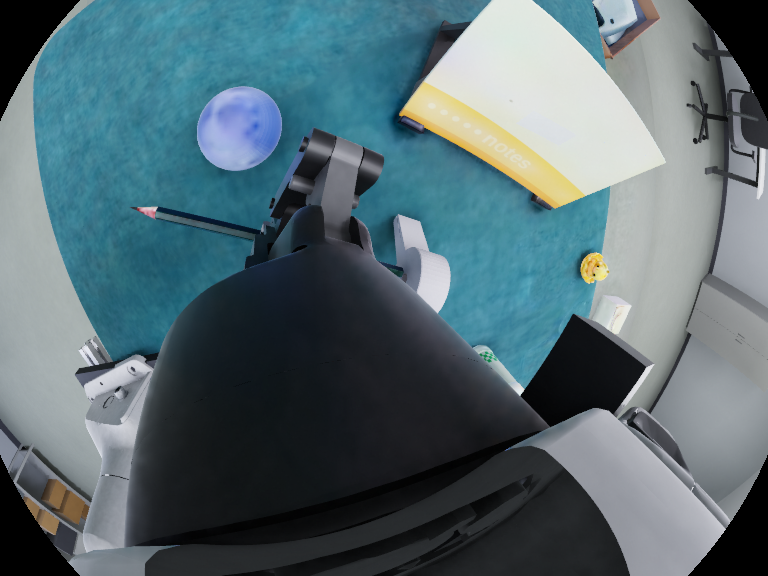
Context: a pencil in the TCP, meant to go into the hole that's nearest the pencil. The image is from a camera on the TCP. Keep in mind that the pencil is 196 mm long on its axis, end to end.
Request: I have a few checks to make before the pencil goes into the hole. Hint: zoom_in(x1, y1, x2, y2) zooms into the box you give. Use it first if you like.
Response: zoom_in(350, 220, 450, 320)
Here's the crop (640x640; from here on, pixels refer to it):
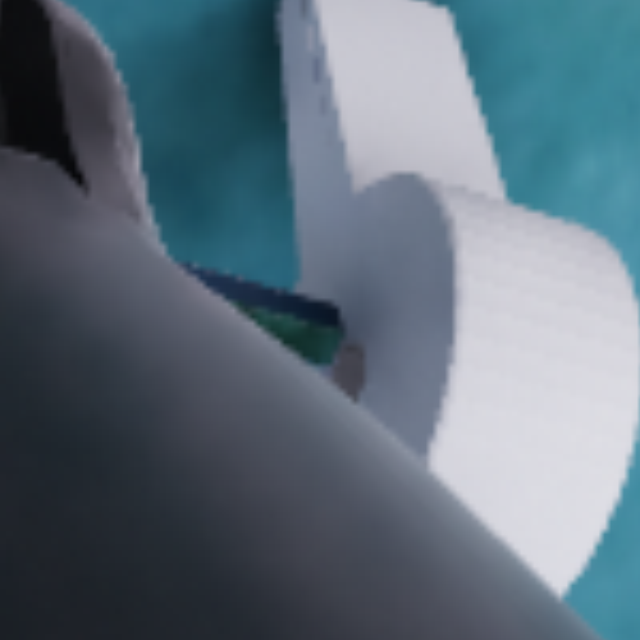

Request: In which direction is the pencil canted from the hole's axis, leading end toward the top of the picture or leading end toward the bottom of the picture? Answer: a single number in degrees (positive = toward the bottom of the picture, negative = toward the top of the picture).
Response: 0

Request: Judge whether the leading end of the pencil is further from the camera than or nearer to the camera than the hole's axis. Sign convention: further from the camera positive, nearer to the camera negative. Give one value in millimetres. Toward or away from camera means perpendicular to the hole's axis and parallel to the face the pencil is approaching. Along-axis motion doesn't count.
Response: 3

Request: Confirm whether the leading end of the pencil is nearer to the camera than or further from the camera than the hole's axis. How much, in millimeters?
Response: 3 mm further

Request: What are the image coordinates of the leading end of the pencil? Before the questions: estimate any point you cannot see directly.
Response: (325, 337)

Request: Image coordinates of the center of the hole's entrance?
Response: (345, 384)

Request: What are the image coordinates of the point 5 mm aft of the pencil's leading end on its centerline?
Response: (290, 328)

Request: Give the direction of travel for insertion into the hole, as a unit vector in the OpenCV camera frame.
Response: [0.91, 0.21, 0.35]

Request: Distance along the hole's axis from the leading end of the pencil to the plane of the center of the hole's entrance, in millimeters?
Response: 3 mm

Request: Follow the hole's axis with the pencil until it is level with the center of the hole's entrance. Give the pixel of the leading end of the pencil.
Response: (347, 343)

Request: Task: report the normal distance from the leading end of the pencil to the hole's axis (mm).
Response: 5
